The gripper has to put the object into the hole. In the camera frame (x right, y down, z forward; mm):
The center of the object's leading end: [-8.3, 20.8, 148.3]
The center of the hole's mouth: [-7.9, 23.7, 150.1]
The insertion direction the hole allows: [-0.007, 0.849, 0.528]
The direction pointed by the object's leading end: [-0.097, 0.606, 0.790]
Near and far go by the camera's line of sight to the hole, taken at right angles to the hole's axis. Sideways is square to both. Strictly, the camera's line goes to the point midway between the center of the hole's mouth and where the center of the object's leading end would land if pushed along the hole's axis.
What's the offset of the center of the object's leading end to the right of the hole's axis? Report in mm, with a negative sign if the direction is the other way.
0

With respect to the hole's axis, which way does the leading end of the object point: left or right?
left

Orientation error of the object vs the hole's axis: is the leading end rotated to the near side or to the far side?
far side
